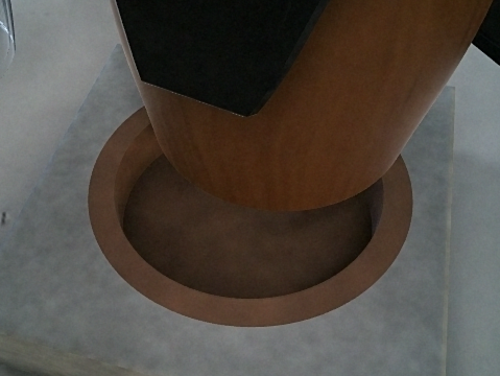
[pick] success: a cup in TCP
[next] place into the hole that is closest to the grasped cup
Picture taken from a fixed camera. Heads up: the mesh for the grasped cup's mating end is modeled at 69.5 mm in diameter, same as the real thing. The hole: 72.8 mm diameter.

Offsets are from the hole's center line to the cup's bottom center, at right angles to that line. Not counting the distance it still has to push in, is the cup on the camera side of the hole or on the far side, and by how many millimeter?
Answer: On the far side, 11.5 mm.

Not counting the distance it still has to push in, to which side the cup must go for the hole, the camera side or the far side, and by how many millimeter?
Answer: To the camera side, 11.5 mm.

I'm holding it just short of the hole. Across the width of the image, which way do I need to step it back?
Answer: To the left.

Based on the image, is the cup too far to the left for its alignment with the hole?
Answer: No

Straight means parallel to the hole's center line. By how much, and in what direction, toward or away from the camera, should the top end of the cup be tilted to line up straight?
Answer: 2° away from the camera

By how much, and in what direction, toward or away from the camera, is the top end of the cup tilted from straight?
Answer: 2° toward the camera

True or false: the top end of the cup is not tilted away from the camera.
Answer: True
